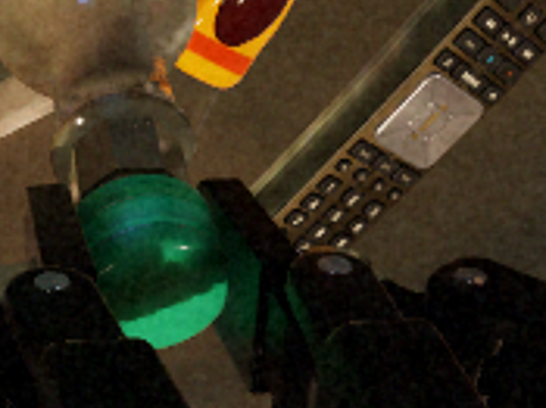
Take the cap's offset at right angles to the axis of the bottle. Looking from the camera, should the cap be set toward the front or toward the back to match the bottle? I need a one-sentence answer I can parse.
It should be set toward the front.

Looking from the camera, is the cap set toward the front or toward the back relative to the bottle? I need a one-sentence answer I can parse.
It is set toward the back.

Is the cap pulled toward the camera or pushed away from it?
pushed
